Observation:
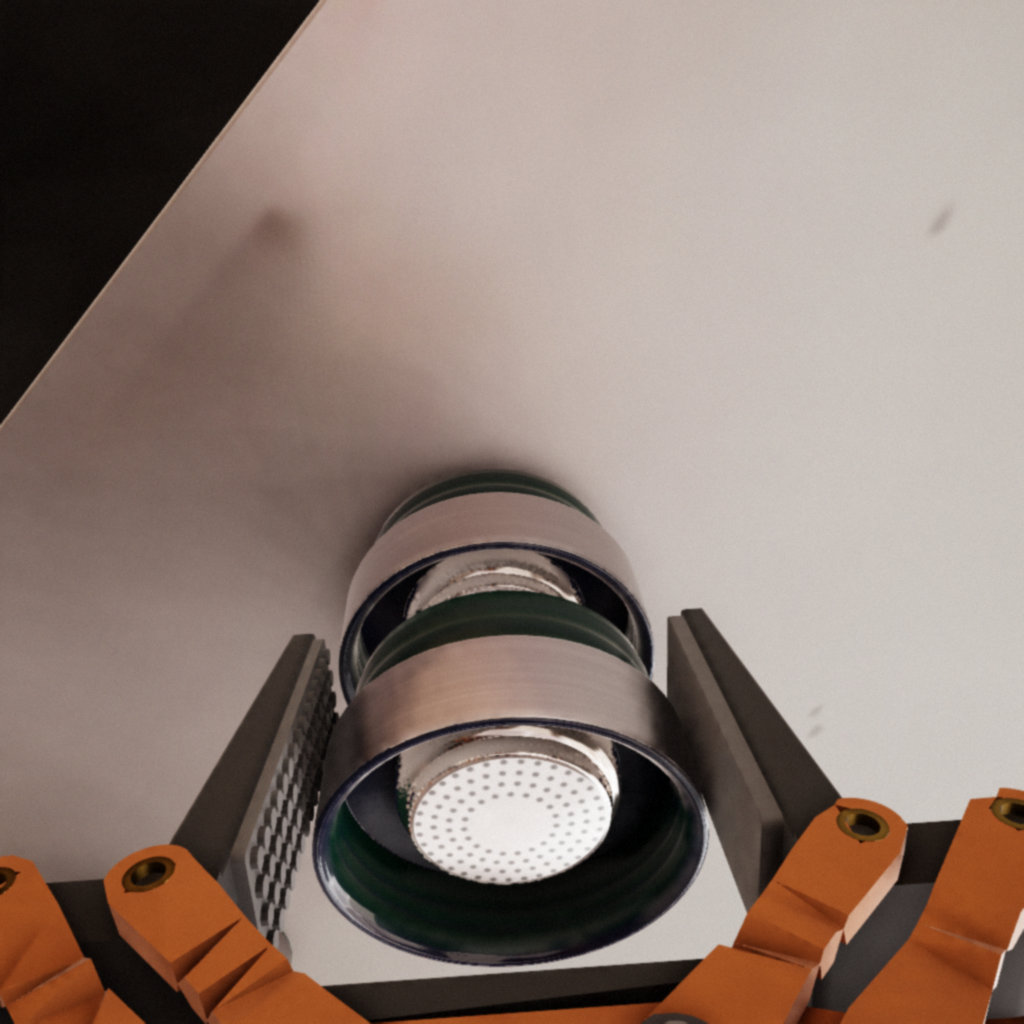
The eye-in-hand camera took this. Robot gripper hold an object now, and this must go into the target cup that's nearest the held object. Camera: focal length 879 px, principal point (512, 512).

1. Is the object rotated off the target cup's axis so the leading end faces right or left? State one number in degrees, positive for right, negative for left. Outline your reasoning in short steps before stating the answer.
Leading end at (503, 701)
30 mm back along its center line: (510, 823)
If it were straight, that would be at (512, 822)
The difference has a component of 2.2 px left
At about 5.6 px/mm, that's 2.2 / 5.6 = 0.4 mm
Its tail end leans asin(0.4 / 30) = 1° that way, so its leading end points right
Final answer: 1
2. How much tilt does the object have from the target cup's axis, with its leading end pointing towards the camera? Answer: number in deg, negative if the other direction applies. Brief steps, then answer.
If it were straight, the object would be seen about 45° from end-on
It's seen about 46° from end-on
Its tail end leans 46 - 45 = 1° farther from the camera, so its leading end points closer to the camera
Final answer: 1
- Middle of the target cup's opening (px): (498, 673)
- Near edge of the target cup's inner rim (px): (489, 549)
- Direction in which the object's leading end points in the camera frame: [-0.05, -0.55, 0.83]
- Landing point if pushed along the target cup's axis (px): (501, 673)
